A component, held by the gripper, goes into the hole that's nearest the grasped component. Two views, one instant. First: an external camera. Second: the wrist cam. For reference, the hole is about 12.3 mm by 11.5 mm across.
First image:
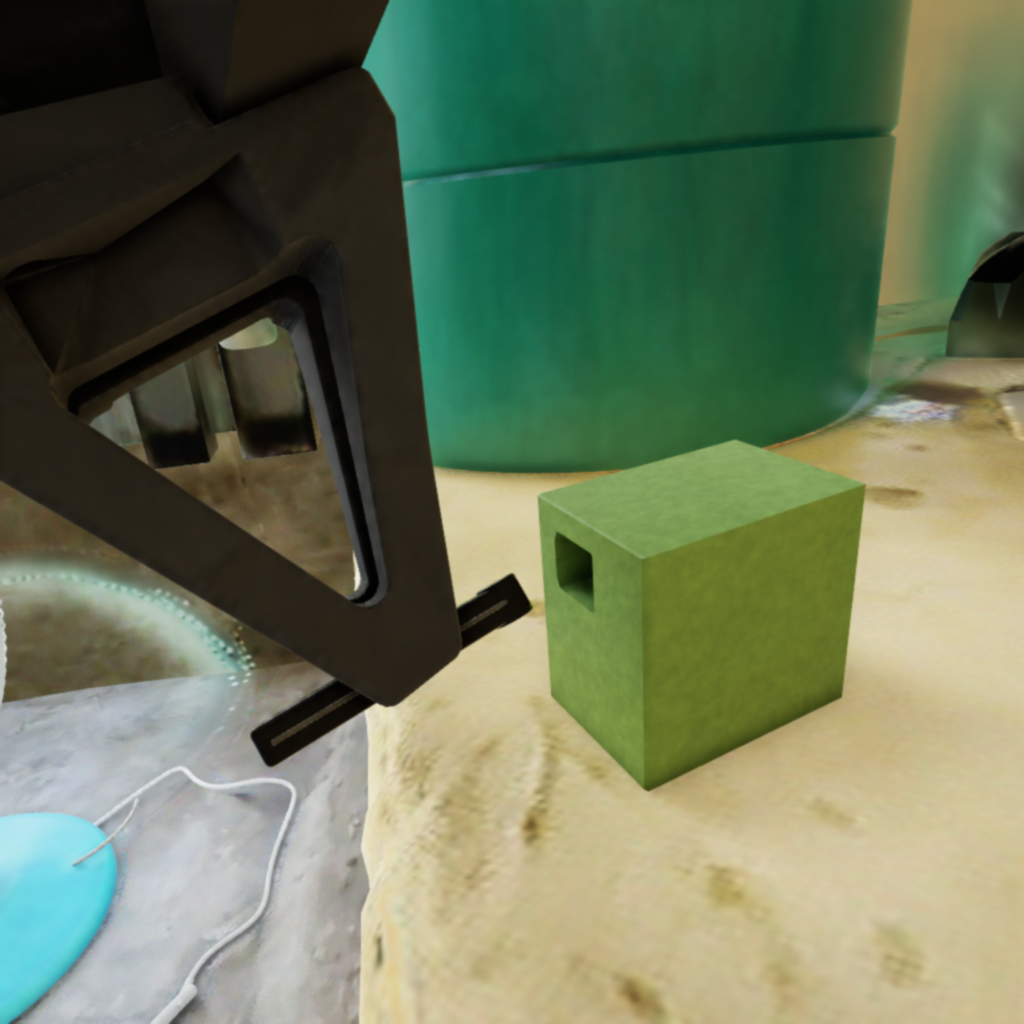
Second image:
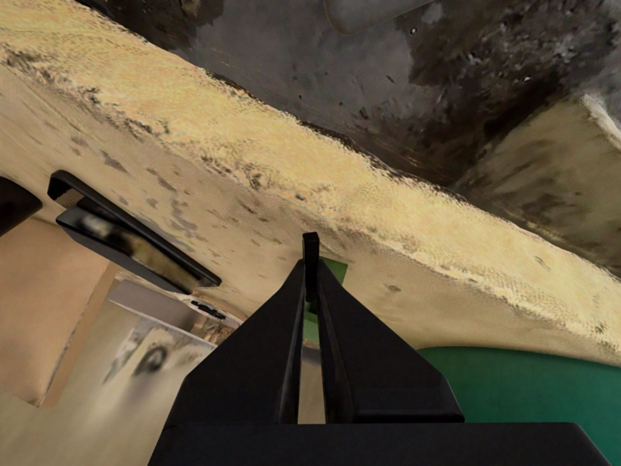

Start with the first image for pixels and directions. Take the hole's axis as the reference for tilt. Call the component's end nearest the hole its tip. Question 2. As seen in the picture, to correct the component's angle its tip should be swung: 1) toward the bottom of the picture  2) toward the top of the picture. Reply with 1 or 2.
1

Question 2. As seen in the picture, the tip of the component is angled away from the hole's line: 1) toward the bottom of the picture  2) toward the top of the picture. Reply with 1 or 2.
2

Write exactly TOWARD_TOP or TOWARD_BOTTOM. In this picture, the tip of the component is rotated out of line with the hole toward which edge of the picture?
TOWARD_TOP

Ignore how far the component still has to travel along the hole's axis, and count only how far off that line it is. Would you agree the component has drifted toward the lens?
Yes

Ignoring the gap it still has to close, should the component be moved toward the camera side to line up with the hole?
No

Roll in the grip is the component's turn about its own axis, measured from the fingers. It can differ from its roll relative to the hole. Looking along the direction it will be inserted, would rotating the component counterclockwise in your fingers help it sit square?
No

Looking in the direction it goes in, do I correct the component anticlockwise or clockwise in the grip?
clockwise

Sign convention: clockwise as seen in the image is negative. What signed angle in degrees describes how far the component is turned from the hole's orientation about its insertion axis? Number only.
33

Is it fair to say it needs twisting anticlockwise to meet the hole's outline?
No
